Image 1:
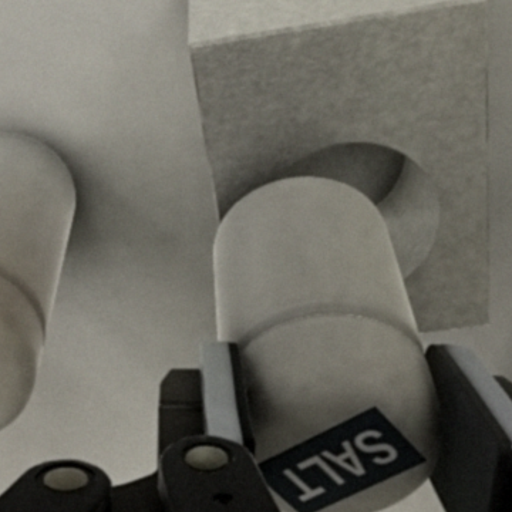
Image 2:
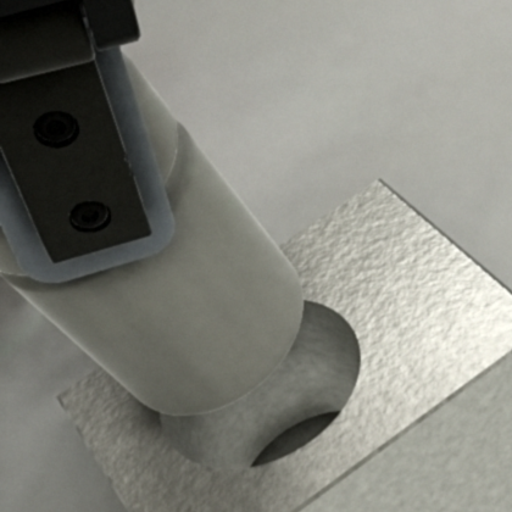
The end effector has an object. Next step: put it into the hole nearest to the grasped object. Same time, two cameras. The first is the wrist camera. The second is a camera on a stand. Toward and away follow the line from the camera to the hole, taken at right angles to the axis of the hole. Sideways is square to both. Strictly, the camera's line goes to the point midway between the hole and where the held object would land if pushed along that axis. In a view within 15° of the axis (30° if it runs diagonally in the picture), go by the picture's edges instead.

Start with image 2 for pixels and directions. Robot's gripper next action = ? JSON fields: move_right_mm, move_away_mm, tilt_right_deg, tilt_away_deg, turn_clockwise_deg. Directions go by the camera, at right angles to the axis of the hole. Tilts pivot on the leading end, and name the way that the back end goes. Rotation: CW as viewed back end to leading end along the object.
{"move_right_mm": 1.8, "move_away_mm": -11.2, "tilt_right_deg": 8, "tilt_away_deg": 0, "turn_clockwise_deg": 0}
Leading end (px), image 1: (298, 243)
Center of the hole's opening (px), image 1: (349, 224)
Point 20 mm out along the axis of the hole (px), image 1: (363, 271)
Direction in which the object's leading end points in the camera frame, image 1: [0.01, -0.61, 0.79]
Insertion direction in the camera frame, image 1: [0.03, -0.49, 0.87]
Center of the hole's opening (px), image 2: (259, 379)
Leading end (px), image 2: (219, 334)
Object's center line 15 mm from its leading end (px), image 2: (175, 287)
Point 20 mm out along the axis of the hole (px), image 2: (214, 308)
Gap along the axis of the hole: 4 mm
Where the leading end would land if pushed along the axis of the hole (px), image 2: (228, 348)
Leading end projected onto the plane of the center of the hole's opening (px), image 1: (297, 234)
